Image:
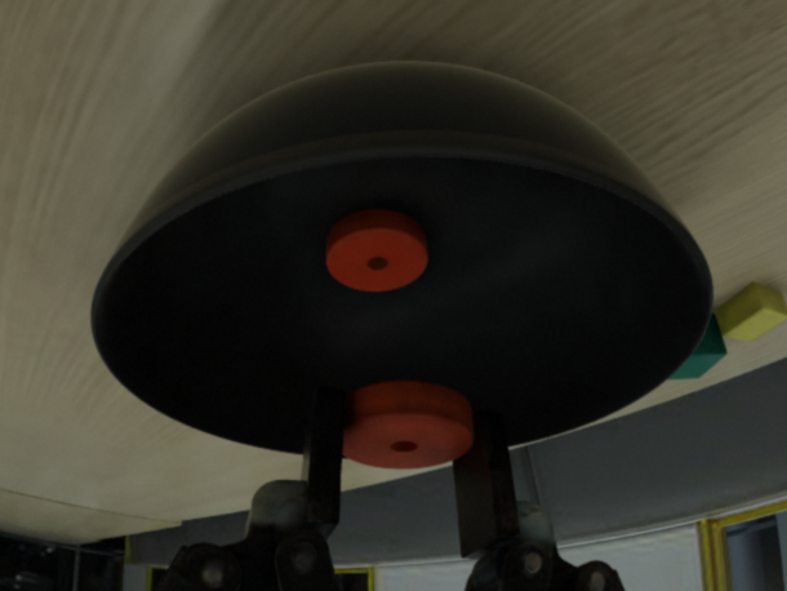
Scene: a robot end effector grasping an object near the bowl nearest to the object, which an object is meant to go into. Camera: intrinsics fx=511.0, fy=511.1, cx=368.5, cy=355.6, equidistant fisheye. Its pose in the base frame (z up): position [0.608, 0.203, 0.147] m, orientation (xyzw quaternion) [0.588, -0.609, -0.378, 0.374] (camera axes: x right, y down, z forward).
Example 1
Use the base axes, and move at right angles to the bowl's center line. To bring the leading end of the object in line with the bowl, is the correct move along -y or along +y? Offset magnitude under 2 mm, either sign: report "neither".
neither
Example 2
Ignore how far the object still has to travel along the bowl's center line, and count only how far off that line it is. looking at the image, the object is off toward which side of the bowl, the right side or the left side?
the left side
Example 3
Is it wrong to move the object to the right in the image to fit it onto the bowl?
No
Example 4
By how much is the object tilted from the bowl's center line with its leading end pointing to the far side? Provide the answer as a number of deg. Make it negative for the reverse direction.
+7
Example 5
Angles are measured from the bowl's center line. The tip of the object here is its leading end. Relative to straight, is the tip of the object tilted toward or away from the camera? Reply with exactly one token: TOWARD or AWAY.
AWAY
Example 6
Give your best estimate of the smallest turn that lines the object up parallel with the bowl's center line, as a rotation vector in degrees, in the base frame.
[2, -7, 0]
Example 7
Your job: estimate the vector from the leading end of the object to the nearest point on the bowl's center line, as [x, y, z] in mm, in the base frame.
[-1.4, -0.9, 0.0]
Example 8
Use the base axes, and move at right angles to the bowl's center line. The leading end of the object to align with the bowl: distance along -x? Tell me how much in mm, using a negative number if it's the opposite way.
+1.4
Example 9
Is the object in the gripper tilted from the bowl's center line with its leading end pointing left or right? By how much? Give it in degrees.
Right, 1°
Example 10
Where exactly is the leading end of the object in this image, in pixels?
(403, 411)
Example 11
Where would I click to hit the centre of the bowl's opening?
(405, 385)
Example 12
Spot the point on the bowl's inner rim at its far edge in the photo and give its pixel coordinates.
(407, 458)
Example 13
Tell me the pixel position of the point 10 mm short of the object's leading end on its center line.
(404, 445)
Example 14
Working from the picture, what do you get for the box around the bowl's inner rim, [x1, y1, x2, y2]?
[98, 161, 706, 459]
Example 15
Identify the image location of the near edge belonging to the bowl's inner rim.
(395, 157)
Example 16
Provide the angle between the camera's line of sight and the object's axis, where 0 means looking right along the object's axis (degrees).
64°
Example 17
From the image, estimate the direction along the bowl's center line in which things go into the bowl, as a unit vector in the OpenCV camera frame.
[-0.01, -0.90, 0.43]
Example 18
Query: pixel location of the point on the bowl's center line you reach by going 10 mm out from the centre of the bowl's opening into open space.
(406, 419)
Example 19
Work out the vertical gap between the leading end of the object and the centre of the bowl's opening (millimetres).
8.2 mm
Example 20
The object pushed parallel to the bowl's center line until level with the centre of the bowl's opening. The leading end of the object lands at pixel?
(402, 384)
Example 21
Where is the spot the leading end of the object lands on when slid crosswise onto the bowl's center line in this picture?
(406, 413)
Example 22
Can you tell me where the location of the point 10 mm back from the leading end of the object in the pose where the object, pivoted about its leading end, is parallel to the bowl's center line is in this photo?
(404, 447)
